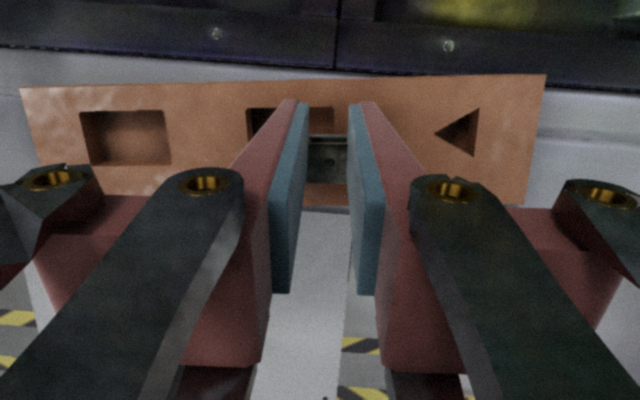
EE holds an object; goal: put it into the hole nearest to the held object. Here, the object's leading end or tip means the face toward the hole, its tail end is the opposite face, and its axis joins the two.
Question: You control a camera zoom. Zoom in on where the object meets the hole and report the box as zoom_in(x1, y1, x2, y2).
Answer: zoom_in(150, 10, 410, 270)
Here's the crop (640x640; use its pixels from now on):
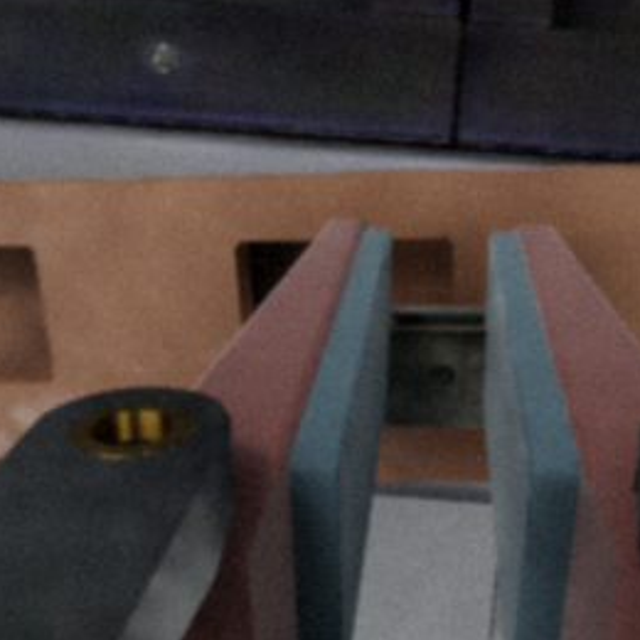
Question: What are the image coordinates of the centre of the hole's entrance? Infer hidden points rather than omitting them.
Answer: [346, 310]
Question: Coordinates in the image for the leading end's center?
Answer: [420, 352]
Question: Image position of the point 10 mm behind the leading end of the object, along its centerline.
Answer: [418, 373]
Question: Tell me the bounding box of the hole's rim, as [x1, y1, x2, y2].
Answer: [233, 237, 454, 379]
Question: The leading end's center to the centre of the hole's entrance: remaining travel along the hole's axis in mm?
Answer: Can't tell exactly from nearly end-on: probably 0 to 6 mm. A side view would help.
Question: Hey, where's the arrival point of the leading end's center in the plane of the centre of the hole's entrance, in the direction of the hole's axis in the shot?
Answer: [421, 349]
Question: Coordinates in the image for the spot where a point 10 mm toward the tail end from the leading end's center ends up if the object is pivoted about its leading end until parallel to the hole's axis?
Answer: [417, 369]
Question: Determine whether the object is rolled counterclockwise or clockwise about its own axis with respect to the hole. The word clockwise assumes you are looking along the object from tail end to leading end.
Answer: Clockwise
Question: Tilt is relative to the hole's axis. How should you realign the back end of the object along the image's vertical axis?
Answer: Tilt it up
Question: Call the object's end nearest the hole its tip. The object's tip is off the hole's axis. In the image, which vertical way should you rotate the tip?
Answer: Down
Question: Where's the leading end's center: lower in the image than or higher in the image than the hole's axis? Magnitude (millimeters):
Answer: Lower, 5.2 mm
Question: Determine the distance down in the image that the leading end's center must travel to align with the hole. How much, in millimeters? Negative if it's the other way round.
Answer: -5.2
